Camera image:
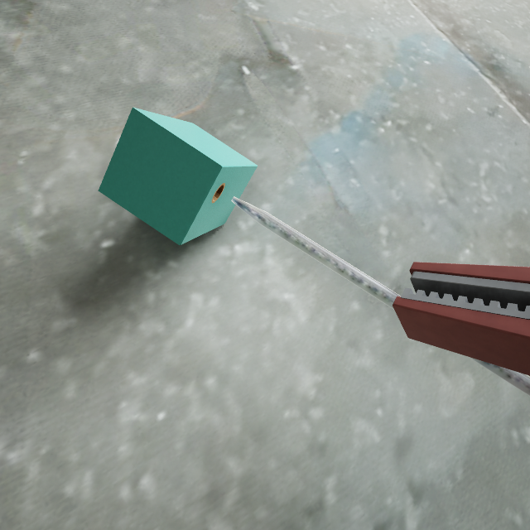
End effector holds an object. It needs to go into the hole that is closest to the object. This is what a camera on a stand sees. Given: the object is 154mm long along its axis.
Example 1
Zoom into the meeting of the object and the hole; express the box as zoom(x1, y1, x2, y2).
zoom(200, 140, 300, 240)
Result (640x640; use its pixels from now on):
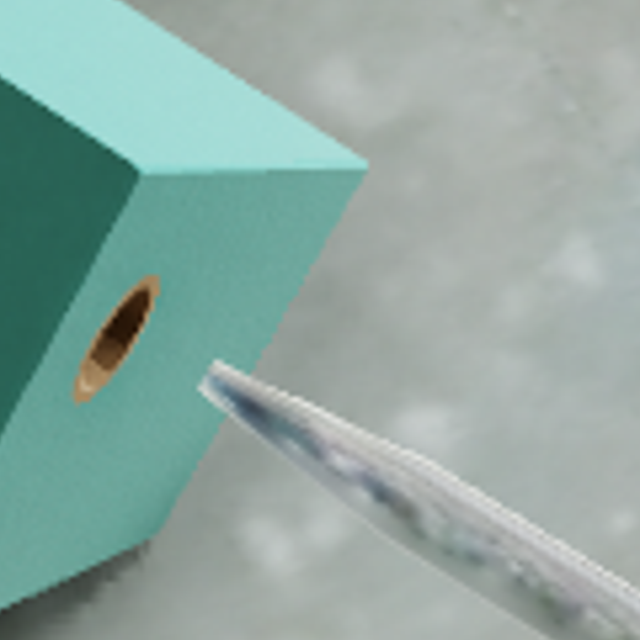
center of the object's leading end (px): [209, 376]
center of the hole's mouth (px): [116, 339]
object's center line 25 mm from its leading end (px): [567, 600]
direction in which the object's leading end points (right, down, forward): [-0.83, -0.54, 0.11]
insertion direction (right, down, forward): [-0.83, -0.55, 0.04]
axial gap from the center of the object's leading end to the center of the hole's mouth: 7.0 mm
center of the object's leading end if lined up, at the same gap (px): [212, 402]
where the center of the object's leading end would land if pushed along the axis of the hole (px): [110, 311]
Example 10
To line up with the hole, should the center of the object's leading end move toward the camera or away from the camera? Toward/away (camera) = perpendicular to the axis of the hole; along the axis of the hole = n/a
away
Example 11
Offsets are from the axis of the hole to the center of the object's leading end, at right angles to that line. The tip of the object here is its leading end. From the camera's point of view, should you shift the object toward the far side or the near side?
The far side
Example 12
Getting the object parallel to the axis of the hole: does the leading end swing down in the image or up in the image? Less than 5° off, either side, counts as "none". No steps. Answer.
none
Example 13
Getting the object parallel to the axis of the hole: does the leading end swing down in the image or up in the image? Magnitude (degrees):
up, 1.2°
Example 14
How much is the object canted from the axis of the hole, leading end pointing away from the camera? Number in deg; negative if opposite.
4.0
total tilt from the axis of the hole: 4.2°
